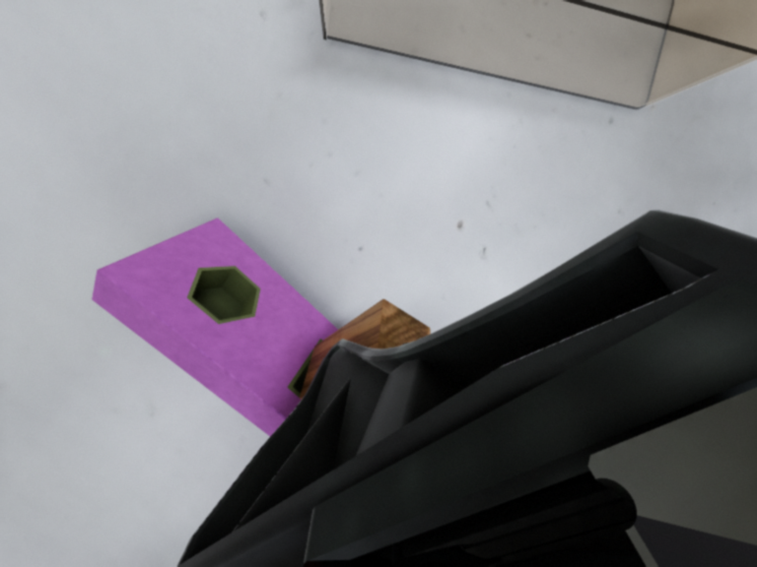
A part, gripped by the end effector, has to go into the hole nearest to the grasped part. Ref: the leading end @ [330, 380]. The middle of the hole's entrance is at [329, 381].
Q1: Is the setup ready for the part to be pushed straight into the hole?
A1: No. Swing the part's tail end 2.6 degrees farther from the camera, pivoting on its leading end. Roll it 17.3 degrees clockwise, as seen from its tail end. Then slide it straight in.
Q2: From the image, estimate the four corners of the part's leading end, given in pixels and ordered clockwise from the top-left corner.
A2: [314, 345], [356, 365], [347, 417], [298, 398]
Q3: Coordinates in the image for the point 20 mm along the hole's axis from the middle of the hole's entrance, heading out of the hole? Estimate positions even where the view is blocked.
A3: [351, 369]
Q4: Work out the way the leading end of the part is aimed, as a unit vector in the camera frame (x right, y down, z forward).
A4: [-0.64, 0.48, 0.60]
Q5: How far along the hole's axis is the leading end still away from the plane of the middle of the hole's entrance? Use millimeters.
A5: 1 mm
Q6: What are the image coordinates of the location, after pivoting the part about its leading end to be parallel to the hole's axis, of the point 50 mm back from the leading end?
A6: [396, 346]
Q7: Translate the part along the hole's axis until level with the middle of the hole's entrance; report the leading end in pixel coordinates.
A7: [329, 381]
